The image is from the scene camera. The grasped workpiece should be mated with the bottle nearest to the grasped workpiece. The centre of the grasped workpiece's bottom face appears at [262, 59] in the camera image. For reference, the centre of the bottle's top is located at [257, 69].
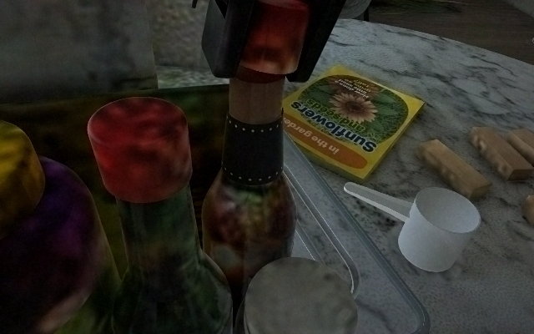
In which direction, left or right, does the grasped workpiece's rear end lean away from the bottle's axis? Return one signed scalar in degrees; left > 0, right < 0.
-9

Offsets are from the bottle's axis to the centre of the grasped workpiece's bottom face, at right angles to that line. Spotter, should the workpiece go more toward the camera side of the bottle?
No

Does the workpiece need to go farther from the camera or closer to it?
Farther from the camera, by 2.8 mm.

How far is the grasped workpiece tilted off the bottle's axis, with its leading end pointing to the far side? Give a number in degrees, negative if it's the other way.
-5
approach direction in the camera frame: [-0.07, 0.76, 0.65]
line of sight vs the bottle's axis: 64 degrees
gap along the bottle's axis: 5.6 mm
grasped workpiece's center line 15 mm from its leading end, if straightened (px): [265, 16]
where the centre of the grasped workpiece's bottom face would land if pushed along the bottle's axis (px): [261, 73]
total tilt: 10 degrees
